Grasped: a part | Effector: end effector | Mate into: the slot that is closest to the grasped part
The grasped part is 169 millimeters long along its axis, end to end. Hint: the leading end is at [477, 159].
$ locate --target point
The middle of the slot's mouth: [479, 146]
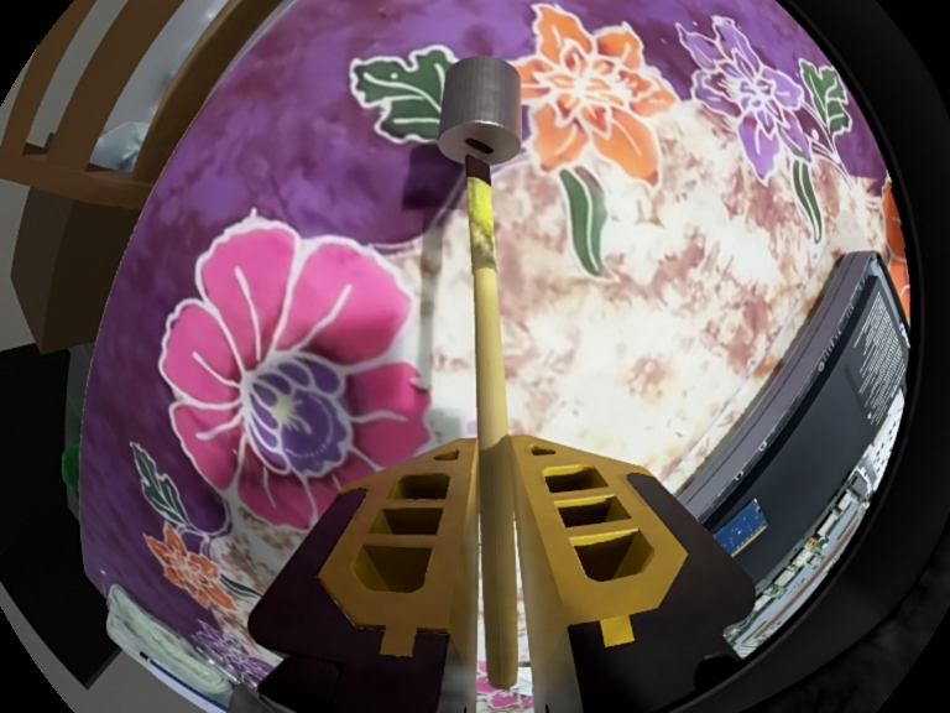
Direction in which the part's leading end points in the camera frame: [-0.05, -0.99, 0.16]
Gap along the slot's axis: 1.6 mm
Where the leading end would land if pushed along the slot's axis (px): [477, 155]
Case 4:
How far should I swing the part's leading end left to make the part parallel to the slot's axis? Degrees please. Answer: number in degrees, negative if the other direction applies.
-5.2
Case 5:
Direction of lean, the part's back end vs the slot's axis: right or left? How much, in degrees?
Right, 5.2°
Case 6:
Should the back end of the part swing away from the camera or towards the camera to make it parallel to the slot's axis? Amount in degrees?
Away, 8.4°
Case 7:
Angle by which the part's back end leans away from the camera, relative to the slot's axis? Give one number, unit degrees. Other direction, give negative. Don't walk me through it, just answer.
-8.4
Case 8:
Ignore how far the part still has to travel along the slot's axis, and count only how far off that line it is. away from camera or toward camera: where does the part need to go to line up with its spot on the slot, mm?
toward camera, 5.9 mm
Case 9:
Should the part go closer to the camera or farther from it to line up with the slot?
Closer
